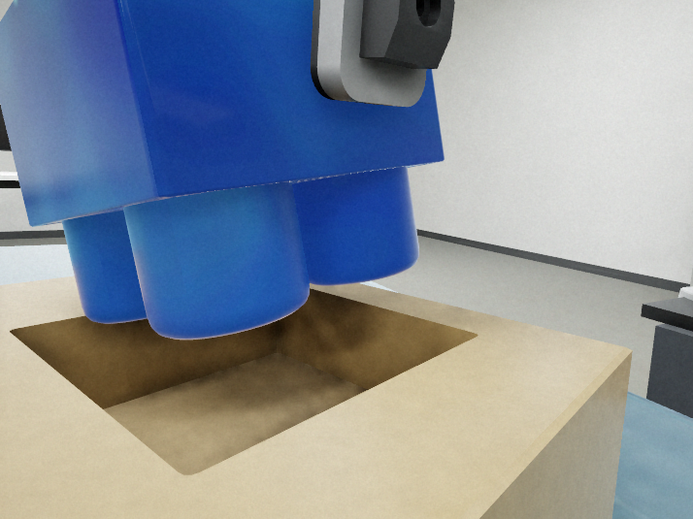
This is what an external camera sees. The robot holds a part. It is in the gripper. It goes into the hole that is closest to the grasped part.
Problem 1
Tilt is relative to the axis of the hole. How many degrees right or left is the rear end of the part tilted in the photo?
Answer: 11° left.

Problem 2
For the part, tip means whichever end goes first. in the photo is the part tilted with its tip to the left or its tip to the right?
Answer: right

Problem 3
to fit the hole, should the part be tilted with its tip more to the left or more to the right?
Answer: left

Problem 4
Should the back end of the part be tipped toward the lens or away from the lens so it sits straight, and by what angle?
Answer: Toward the lens, 4°

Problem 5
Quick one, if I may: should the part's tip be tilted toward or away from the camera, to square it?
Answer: Away

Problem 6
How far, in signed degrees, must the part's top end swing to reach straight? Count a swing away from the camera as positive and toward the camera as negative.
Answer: -4°

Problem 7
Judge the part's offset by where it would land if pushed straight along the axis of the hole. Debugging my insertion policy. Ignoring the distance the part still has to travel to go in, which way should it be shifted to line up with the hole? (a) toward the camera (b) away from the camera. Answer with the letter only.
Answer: a

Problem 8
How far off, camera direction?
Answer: 8.2 mm too far from the camera.

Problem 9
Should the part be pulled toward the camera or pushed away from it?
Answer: pulled

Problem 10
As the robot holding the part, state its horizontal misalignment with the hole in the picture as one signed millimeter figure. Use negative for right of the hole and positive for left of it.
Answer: -1.0 mm

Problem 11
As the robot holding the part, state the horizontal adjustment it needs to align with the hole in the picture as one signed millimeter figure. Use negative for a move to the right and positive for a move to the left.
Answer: +1.0 mm

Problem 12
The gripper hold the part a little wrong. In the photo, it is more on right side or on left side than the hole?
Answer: Right side
